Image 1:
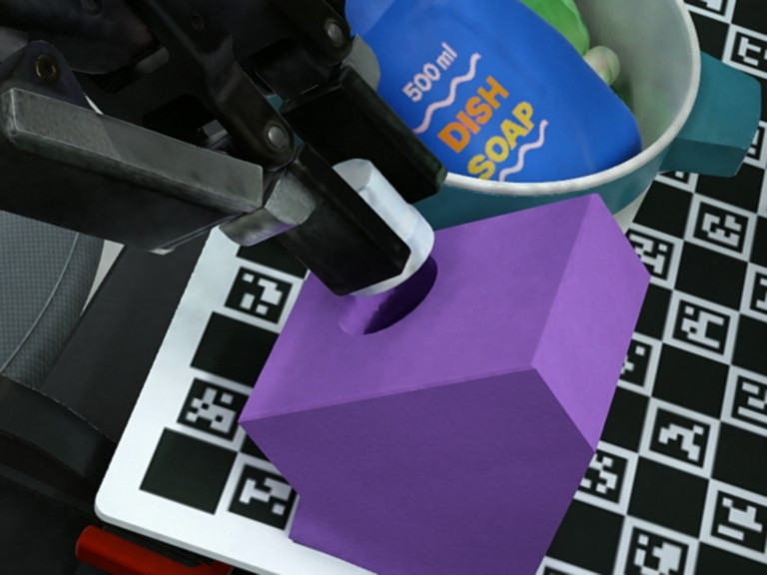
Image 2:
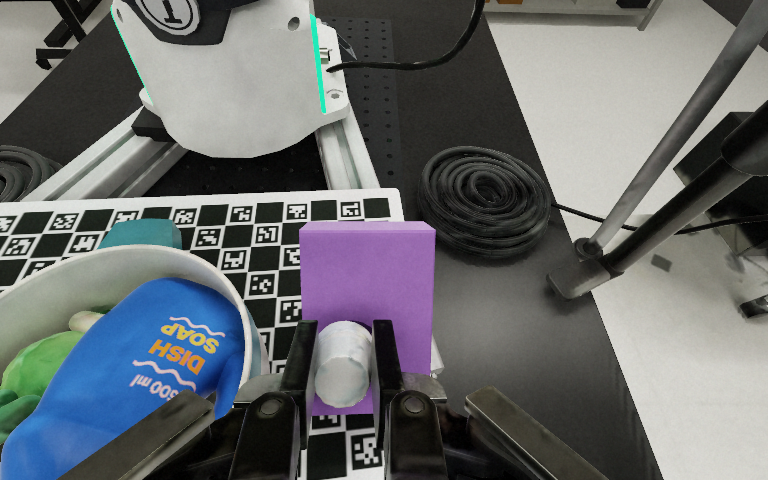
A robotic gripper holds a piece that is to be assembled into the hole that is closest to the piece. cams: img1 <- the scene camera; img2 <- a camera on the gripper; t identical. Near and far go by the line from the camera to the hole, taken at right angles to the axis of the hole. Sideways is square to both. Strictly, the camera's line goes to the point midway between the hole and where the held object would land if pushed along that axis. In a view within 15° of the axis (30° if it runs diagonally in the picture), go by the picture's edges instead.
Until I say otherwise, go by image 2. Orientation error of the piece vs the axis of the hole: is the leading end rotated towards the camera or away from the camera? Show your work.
If it were straight, the piece would be seen about 28° from end-on
It's seen about 25° from end-on
Its tail end leans 28 - 25 = 3° towards the camera, so its leading end points away from the camera
Answer: Away

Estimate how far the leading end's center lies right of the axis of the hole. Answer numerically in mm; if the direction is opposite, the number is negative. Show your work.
Leading end at (344, 350), hole at (350, 350)
Gap along the axis ≈ 7.9 mm
Pushed straight in, it lands at (345, 341)
Its miss has a component of 6.1 px left
Scale that way ≈ 2.37 px/mm
Offset = 6.1 / 2.37 = 2.6 mm
Answer: -2.6

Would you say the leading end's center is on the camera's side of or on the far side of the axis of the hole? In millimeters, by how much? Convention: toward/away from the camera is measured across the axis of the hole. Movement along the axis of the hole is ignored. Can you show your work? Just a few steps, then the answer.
Image 2: leading end at (344, 350), hole at (350, 350)
Image 1: leading end at (388, 259), hole at (387, 293)
Let g be the gap along the axis, d the offset away from image 2's camera, and s the offset to the right in image 2
s ≈ -2.6 mm
In image 2 it looks -0.2 mm out along the axis: 0.47 g + 0.88 d + 0.02 s = -0.2
In image 1 it looks 6.1 mm out along the axis: 0.86 g + 0.36 d - 0.35 s = 6.1
Solving: g = 7.9 mm, d = -4.4 mm
Answer: 4.4 mm to the camera's side
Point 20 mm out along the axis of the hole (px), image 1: (342, 233)
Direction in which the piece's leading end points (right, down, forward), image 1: [0.48, 0.69, 0.53]
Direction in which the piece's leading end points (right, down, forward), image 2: [-0.08, -0.14, 0.99]
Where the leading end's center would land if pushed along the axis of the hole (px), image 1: (405, 283)

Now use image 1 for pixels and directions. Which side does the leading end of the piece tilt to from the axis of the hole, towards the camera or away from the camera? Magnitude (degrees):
2° away
